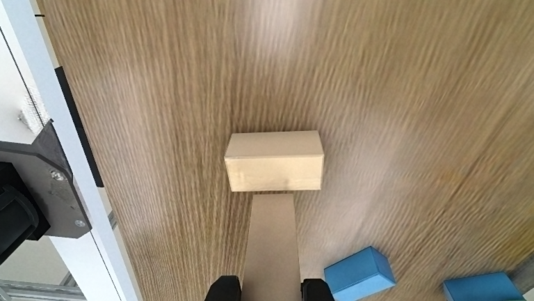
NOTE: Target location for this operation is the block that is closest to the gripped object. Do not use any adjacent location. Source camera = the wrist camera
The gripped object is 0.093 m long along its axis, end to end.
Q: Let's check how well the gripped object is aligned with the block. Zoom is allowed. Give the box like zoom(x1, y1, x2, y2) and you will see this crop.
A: zoom(150, 61, 390, 301)
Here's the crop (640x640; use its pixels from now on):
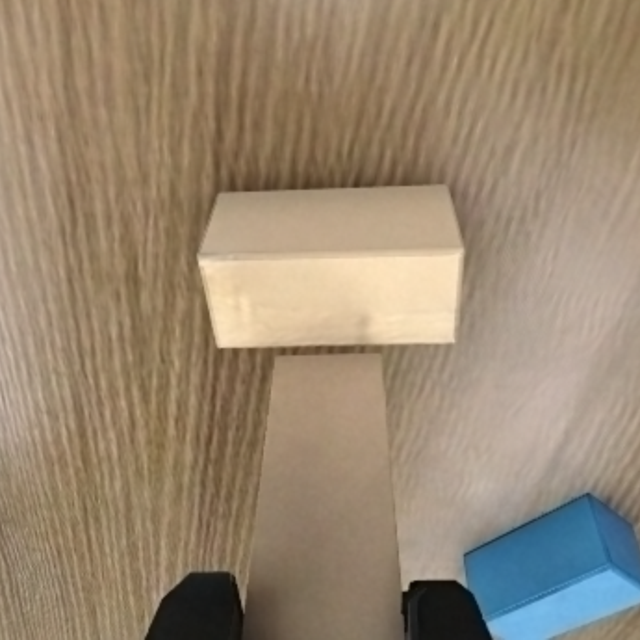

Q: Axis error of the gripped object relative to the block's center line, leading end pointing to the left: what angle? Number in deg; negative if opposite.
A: -0.2

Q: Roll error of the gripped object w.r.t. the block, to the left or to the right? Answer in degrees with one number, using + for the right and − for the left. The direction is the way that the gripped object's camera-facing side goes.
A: -0.9

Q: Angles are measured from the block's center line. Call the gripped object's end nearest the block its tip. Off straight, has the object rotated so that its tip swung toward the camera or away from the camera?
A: Away from the camera

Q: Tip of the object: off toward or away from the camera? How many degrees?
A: Away, 10.1°

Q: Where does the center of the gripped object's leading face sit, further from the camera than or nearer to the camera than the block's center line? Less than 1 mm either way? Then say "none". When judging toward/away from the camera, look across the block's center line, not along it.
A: further

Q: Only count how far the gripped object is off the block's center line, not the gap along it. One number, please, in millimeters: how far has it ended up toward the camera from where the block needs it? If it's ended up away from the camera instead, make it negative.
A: -25 mm

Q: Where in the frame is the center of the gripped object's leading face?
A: (329, 383)

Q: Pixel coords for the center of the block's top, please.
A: (332, 303)

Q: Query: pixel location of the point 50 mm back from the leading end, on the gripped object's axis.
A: (325, 540)

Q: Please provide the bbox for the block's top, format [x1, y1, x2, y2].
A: [195, 249, 466, 350]

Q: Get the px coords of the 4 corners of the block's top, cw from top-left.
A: (195, 256), (466, 249), (458, 346), (214, 350)

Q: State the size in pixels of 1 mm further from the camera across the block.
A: 3.1

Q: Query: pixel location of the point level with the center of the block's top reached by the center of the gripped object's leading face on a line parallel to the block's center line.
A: (330, 376)
